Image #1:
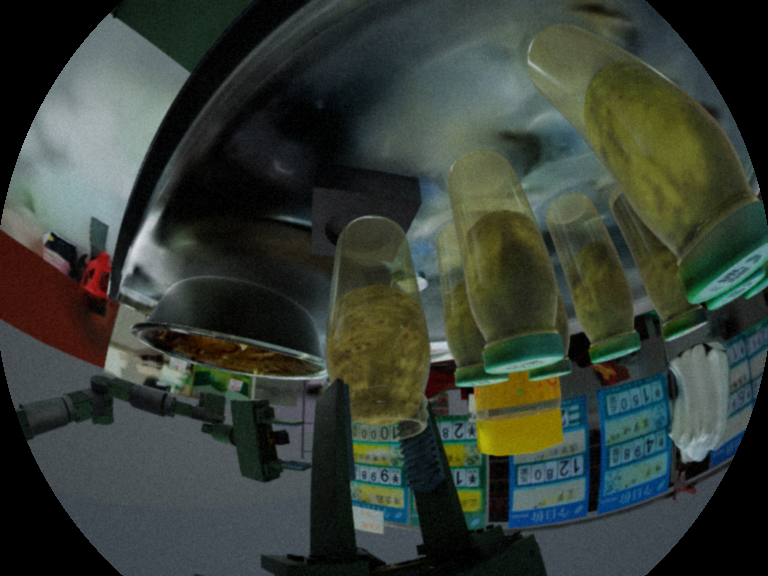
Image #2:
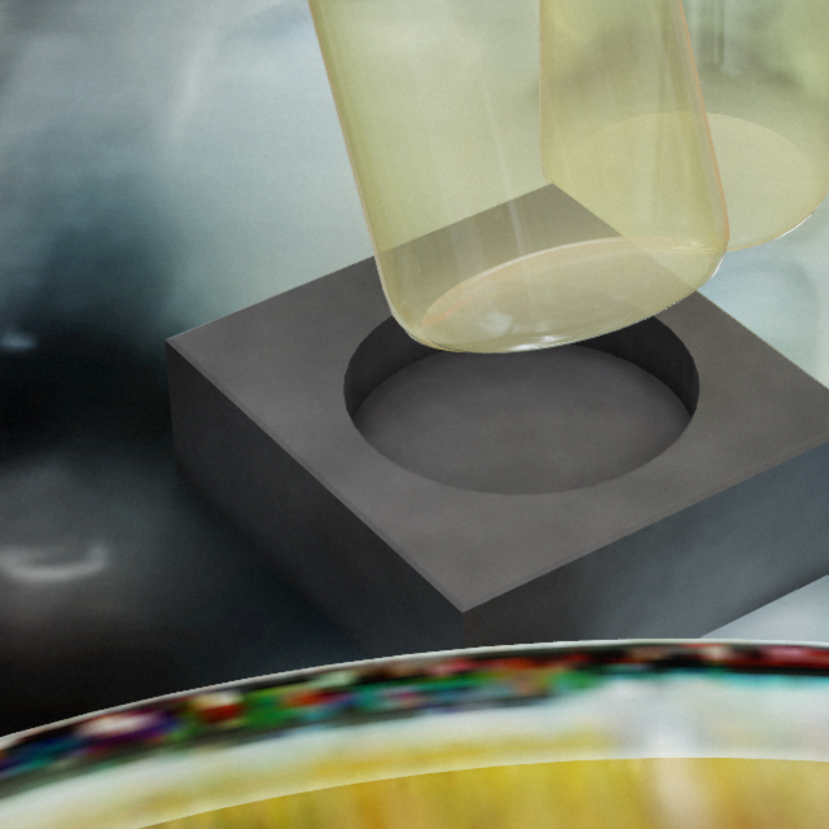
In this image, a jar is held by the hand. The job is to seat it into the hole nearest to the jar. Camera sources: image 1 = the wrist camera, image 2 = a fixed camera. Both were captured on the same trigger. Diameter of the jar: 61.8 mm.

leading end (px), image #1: (372,243)
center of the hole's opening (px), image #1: (359,232)
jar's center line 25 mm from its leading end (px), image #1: (373,260)
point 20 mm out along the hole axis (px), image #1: (358,250)
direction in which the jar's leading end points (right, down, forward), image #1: [-0.06, -0.68, 0.73]
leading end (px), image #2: (565,293)
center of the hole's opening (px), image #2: (521,383)
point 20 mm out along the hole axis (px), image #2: (520,290)
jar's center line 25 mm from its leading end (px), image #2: (533,161)
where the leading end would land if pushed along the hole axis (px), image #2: (565,351)
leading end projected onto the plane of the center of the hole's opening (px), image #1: (372,232)

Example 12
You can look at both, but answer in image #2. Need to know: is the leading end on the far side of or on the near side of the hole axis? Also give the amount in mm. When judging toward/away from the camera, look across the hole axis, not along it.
9.7 mm to the far side

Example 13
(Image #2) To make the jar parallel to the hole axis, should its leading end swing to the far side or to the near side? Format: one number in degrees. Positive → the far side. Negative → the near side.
16

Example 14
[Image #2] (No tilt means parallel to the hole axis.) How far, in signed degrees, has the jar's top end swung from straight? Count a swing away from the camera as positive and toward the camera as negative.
+16°

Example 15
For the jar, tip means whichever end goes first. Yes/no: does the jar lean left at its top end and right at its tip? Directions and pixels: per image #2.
yes

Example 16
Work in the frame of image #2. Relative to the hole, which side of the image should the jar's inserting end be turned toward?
Left

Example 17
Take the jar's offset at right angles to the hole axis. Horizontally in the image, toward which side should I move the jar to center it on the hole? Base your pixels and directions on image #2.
The left.

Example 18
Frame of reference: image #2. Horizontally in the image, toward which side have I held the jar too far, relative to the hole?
The right.

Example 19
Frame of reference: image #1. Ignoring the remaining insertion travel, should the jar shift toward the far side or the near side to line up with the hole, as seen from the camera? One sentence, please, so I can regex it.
It should shift toward the far side.

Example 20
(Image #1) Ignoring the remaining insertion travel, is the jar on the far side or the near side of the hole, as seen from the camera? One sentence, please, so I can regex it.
It is on the near side.
